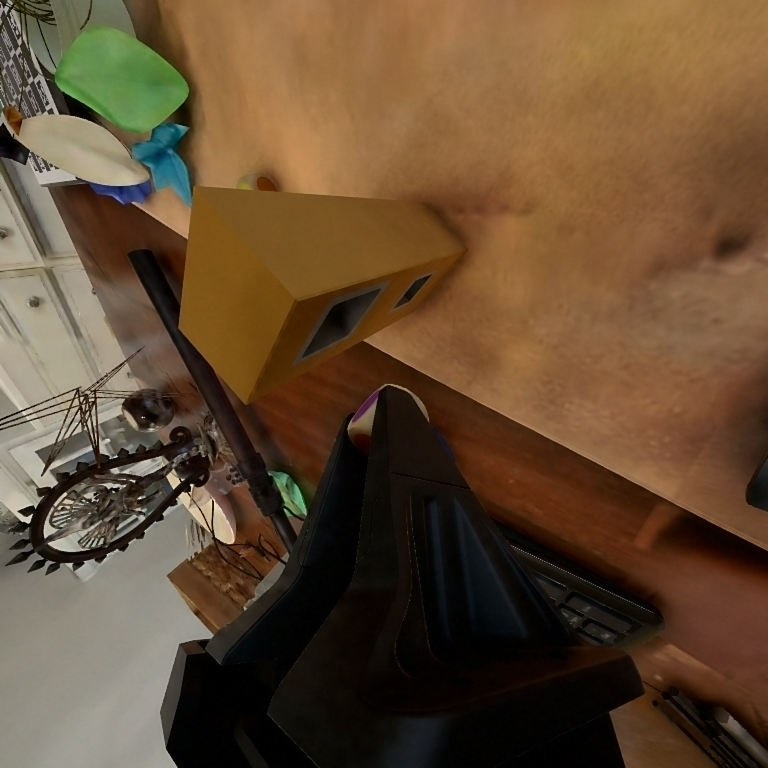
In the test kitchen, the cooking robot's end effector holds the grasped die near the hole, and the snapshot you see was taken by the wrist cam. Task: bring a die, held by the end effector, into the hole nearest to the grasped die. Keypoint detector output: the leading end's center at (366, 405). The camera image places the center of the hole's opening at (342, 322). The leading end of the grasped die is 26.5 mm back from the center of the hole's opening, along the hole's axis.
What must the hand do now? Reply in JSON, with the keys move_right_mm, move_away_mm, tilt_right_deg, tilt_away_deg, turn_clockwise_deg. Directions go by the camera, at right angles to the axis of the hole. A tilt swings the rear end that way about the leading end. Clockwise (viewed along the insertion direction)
{"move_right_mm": 12.9, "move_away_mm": -4.2, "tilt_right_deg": -6, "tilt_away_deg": -10, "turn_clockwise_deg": 14}
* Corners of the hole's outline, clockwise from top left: (333, 305), (382, 287), (348, 335), (300, 359)
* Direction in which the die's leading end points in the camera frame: [-0.74, -0.66, -0.14]
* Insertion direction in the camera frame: [-0.67, -0.74, 0.04]
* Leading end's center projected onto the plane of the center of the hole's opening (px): (316, 349)
